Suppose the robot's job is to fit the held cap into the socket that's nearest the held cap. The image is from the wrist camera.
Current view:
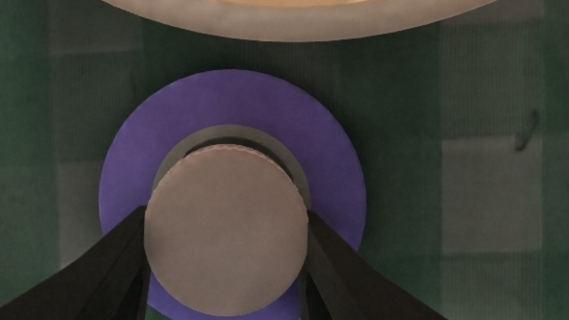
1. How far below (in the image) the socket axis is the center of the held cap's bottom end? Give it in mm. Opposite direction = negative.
0.2
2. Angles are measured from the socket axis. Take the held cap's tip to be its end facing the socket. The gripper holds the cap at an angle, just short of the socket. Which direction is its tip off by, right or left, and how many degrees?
Left, 4 degrees
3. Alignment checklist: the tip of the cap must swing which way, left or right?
right
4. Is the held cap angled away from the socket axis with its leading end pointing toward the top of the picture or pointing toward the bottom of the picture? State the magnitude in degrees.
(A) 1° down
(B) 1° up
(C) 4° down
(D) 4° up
C
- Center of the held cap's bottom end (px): (226, 219)
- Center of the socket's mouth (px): (229, 204)
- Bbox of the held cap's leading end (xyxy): [151, 144, 301, 294]
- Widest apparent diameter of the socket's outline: 137 px
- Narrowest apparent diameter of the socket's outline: 133 px
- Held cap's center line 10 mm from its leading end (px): (226, 227)
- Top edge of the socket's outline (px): (229, 136)
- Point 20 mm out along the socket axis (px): (225, 223)
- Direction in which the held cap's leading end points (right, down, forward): [0.00, 0.02, 1.00]
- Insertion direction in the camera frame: [0.07, -0.05, 1.00]
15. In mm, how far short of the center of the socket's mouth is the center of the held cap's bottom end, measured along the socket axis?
Can't tell exactly when looking along the axis: probably 8 to 23 mm. A look from the side would help.
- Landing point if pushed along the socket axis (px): (229, 205)
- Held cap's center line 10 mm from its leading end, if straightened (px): (223, 230)
